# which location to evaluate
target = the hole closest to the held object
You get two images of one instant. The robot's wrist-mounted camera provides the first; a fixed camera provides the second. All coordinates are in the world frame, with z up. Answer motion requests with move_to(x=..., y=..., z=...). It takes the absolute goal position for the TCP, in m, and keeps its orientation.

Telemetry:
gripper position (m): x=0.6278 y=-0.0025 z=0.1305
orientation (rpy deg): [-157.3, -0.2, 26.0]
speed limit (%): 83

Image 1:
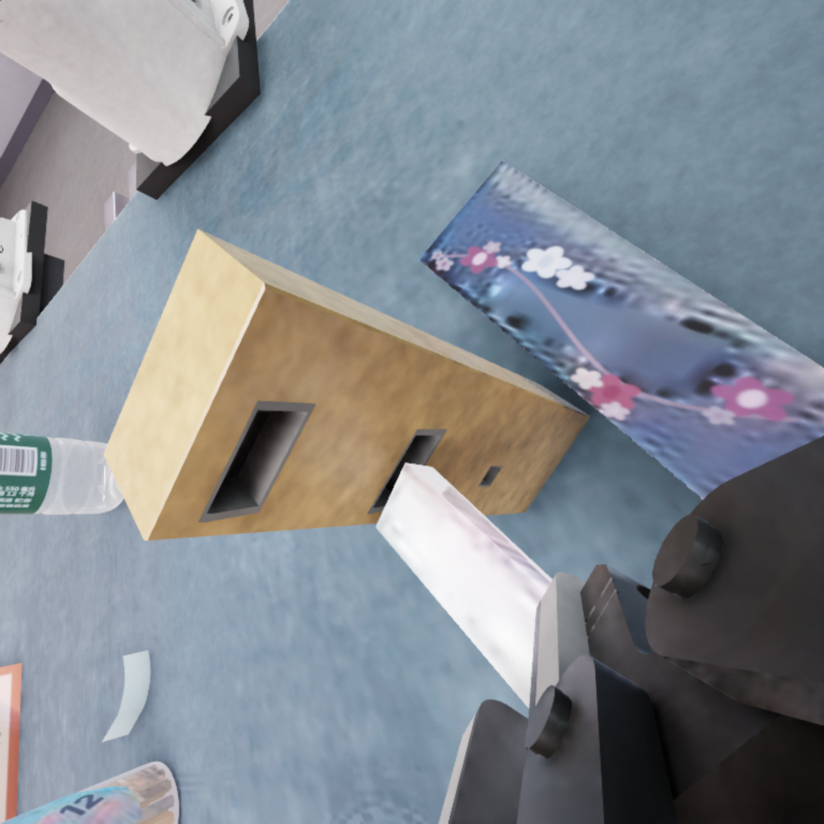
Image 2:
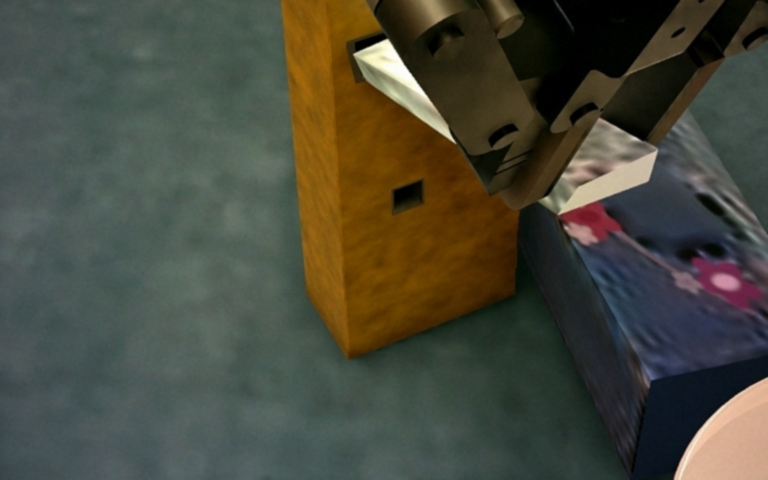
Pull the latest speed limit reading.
83%
